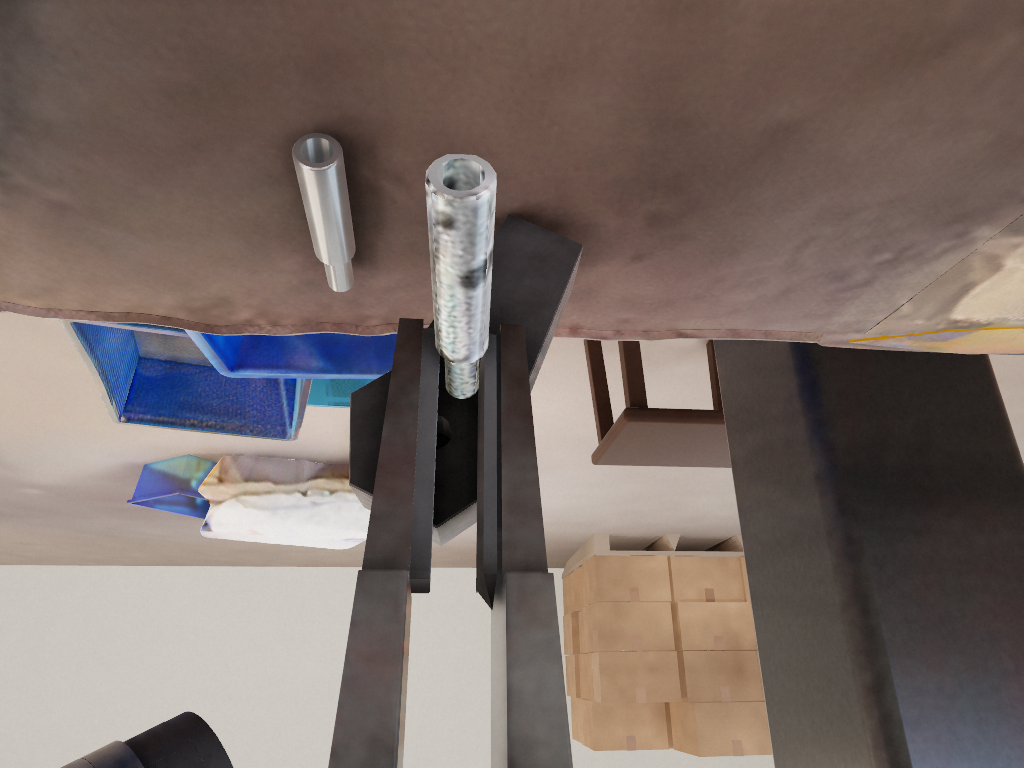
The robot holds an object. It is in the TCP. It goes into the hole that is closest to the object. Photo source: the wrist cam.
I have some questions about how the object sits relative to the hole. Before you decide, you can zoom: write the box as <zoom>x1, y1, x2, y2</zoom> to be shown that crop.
<zoom>360, 260, 590, 490</zoom>
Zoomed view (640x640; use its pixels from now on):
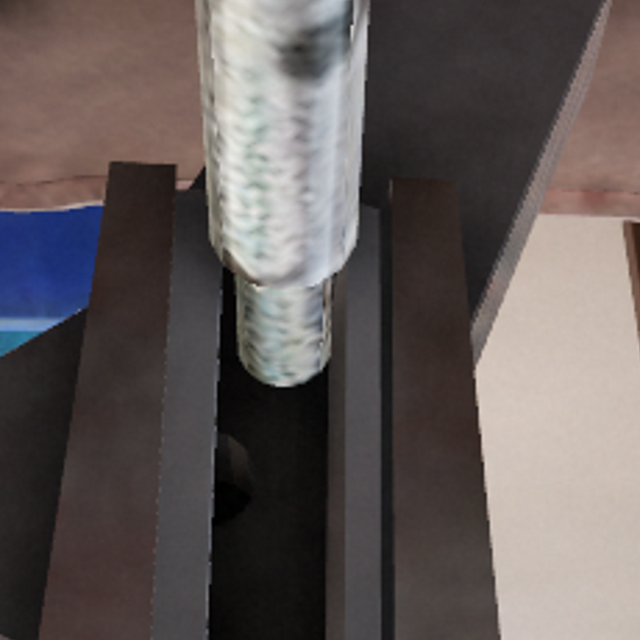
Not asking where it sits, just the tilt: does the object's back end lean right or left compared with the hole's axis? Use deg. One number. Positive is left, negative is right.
-2
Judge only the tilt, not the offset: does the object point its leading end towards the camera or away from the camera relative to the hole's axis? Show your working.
If it were straight, the object would be seen about 23° from end-on
It's seen about 32° from end-on
Its back end leans 32 - 23 = 9° away from the camera, so its leading end points towards the camera
Final answer: Towards
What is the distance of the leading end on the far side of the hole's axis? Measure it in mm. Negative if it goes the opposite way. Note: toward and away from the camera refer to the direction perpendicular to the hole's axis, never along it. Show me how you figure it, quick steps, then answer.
Leading end at x=284, y=351, hole at x=203, y=478
Gap along the axis ≈ 4.4 mm
Pushed straight in, it lands at x=285, y=376
Its miss has a component of 93.0 px away from the camera
Scale that way ≈ 13.66 px/mm
Offset = 93.0 / 13.66 = 6.8 mm
Final answer: 6.8
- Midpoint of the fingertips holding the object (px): x=278, y=244
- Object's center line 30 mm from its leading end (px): x=283, y=53
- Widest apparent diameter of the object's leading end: 91 px
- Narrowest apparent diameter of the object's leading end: 77 px
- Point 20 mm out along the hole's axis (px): x=183, y=364
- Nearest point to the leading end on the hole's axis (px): x=199, y=456
